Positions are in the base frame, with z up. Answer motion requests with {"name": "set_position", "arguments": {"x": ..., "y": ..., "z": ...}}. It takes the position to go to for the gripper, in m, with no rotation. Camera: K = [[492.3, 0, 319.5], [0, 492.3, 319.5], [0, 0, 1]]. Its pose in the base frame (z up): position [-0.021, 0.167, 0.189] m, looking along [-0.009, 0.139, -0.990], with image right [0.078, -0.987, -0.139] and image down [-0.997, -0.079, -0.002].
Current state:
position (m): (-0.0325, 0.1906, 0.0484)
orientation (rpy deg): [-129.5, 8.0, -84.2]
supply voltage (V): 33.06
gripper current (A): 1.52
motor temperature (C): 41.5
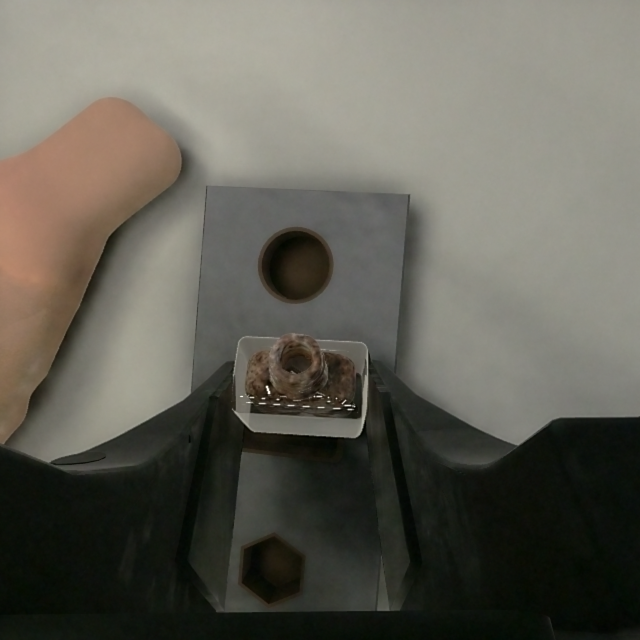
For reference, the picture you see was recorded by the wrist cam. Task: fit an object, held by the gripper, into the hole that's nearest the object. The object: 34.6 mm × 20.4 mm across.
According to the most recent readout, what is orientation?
[-129.5, 8.0, -84.2]
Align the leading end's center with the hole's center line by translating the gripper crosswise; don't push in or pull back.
{"name": "set_position", "arguments": {"x": -0.0398, "y": 0.1993, "z": 0.0484}}
